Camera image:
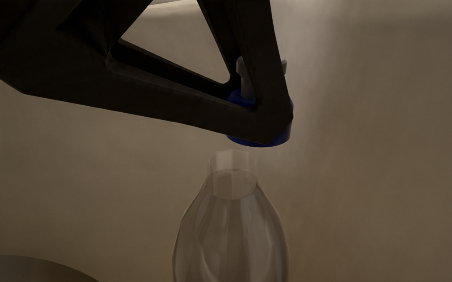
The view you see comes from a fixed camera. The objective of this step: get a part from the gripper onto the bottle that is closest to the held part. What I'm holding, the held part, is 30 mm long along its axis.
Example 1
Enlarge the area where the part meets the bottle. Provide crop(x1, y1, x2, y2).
crop(190, 70, 350, 230)
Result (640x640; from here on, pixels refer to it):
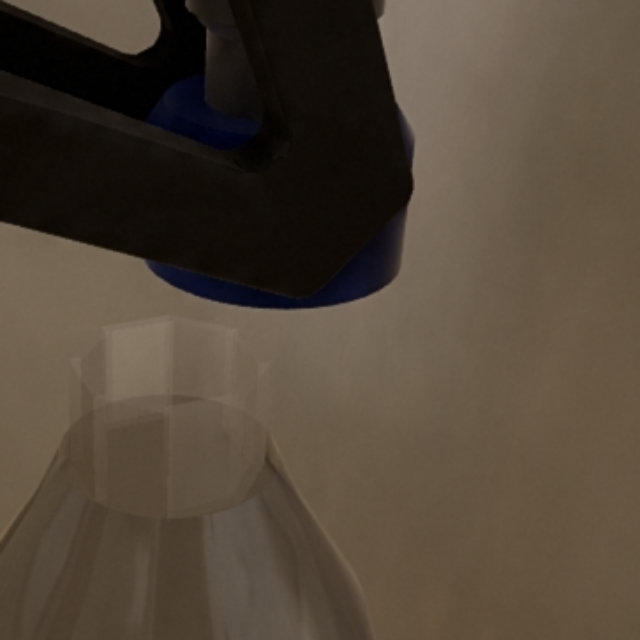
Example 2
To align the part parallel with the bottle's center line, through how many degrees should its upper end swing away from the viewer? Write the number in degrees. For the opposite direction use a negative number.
1
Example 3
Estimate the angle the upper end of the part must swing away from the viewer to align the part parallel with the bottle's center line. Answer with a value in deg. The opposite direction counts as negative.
1
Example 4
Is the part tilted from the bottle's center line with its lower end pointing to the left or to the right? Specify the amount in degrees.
0°
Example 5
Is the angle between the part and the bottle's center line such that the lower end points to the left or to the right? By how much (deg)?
0°
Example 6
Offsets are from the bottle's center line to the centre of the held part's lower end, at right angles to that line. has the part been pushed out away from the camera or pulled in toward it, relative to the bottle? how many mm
pushed out away from the camera, 2.4 mm
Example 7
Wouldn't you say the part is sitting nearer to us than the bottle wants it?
No
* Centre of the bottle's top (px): (169, 360)
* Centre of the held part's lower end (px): (270, 250)
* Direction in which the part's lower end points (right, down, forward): [-0.01, 0.90, 0.44]
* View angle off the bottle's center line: 61°
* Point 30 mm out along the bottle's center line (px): (173, 83)
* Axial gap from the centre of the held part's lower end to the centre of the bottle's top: 12.0 mm
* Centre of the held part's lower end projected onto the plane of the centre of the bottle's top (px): (264, 353)
